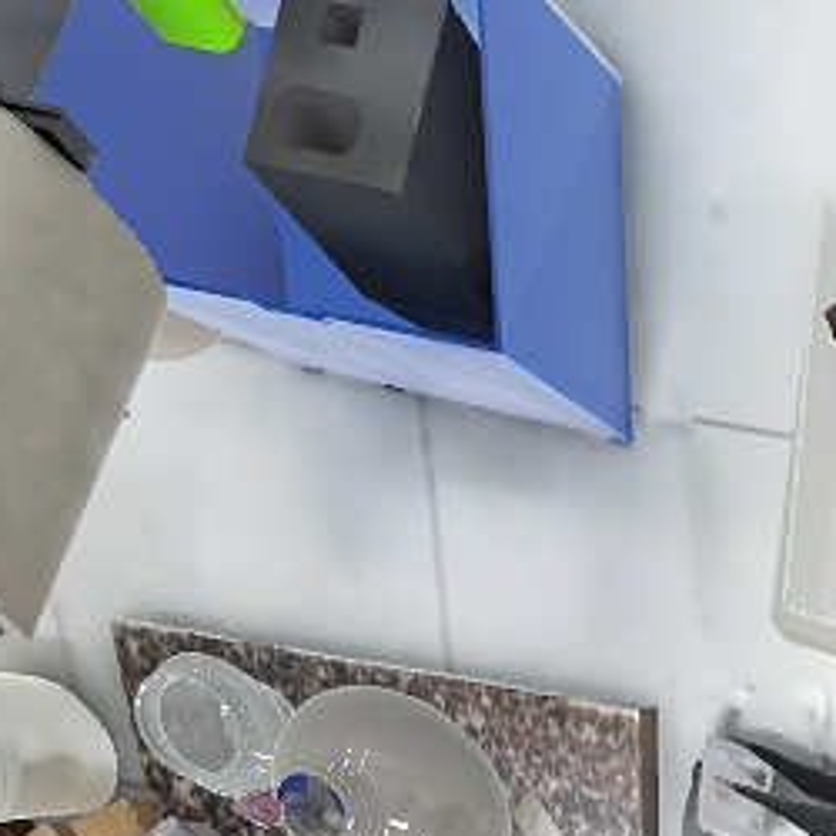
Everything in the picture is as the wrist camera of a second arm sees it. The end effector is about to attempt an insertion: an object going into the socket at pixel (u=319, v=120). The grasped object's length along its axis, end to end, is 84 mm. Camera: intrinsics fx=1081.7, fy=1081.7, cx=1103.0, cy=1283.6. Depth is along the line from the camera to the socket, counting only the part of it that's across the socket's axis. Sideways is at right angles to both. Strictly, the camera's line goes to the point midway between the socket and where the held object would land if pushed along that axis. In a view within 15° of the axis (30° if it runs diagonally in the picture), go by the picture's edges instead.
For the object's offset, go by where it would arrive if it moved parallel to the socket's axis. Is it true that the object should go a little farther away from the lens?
No
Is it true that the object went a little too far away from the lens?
Yes
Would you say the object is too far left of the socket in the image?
Yes
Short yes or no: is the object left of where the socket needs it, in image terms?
Yes
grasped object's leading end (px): x=206, y=27
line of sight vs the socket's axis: 55°
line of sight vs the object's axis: 58°
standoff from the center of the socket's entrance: 21 mm
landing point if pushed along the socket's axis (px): x=278, y=114
